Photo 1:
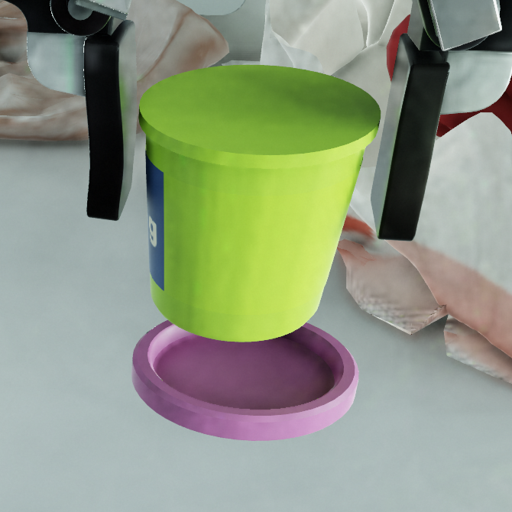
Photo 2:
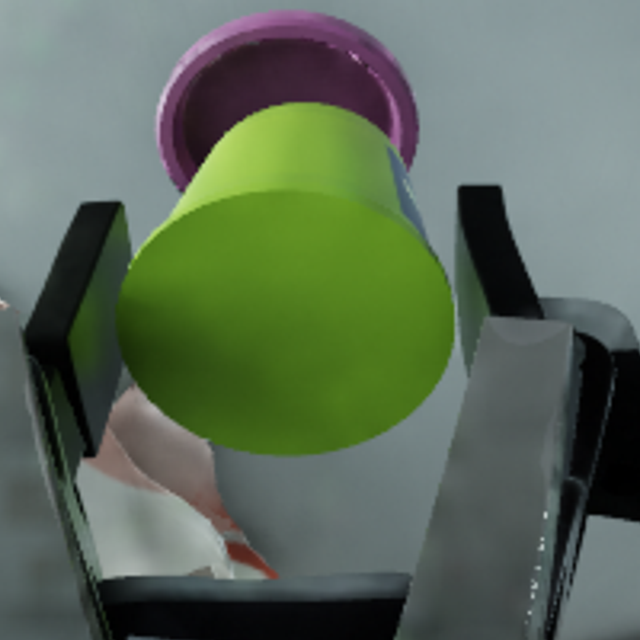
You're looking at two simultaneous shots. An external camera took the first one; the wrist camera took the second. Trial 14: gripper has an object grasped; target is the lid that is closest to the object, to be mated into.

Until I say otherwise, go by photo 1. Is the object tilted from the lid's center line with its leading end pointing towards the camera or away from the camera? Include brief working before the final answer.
Leading end at x=233, y=296
30 mm back along its center line: x=243, y=179
If it were straight, that would be at x=243, y=172
The difference has a component of 5.6 px towards the camera
At about 1.7 px/mm, that's 5.6 / 1.7 = 3.3 mm
Its rear end leans asin(3.3 / 30) = 6° that way, so its leading end points away from the camera
Final answer: away

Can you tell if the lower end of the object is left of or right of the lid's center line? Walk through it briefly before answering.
Leading end at x=233, y=296, lid at x=243, y=357
Gap along the axis ≈ 13.1 mm
Pushed straight in, it lands at x=229, y=346
Its miss has a component of 15.1 px left
Scale that way ≈ 4.38 px/mm
Offset = 15.1 / 4.38 = 3.4 mm
Final answer: left

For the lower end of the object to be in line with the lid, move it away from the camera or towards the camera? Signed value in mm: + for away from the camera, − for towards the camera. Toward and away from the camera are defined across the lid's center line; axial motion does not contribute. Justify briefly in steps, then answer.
Photo 1: leading end at x=233, y=296, lid at x=243, y=357
Photo 2: leading end at x=304, y=192, lid at x=286, y=137
Let g be the gap along the axis, d the offset away from photo 1's camera, and s the offset to the right in photo 1
s ≈ -3.4 mm
In photo 1 it looks 13.6 mm out along the axis: 0.85 g + 0.52 d = 13.6
In photo 2 it looks 9.7 mm out along the axis: 0.47 g + 0.88 d + 0.12 s = 9.7
Solving: g = 13.3 mm, d = 4.4 mm
Final answer: -4.4

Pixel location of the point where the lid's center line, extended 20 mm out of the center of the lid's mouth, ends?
x=250, y=280

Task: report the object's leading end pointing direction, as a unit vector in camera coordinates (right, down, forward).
[0.03, 0.82, 0.57]

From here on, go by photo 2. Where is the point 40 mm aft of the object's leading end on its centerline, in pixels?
x=297, y=308

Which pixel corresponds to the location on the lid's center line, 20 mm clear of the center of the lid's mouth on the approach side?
x=282, y=191

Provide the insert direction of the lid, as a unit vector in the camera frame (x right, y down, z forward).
[-0.01, -0.41, 0.91]

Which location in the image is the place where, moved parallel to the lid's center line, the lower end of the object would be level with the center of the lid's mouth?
x=306, y=157

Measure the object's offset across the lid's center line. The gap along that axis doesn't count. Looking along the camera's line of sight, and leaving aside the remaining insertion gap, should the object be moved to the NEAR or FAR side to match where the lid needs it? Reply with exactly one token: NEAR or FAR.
NEAR
